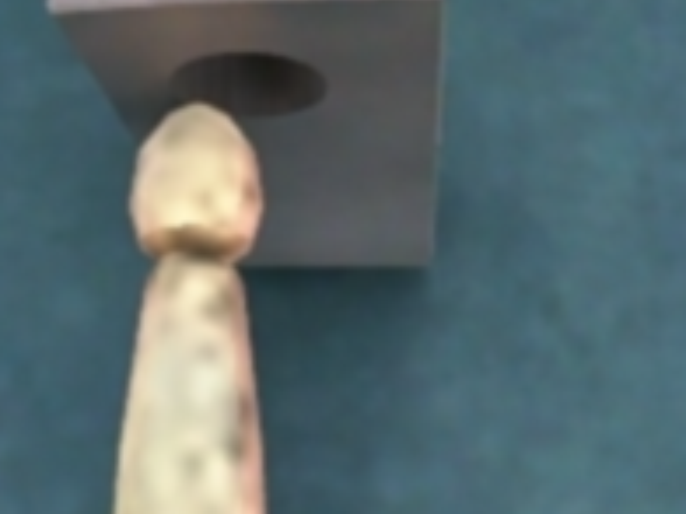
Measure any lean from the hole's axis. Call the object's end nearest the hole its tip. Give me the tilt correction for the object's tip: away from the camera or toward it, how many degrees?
Toward the camera, 4°

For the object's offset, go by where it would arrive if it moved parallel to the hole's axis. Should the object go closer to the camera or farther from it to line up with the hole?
Closer

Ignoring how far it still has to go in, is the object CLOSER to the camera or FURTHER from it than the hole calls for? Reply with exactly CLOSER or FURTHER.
FURTHER

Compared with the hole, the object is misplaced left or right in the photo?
Left

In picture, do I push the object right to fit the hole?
Yes
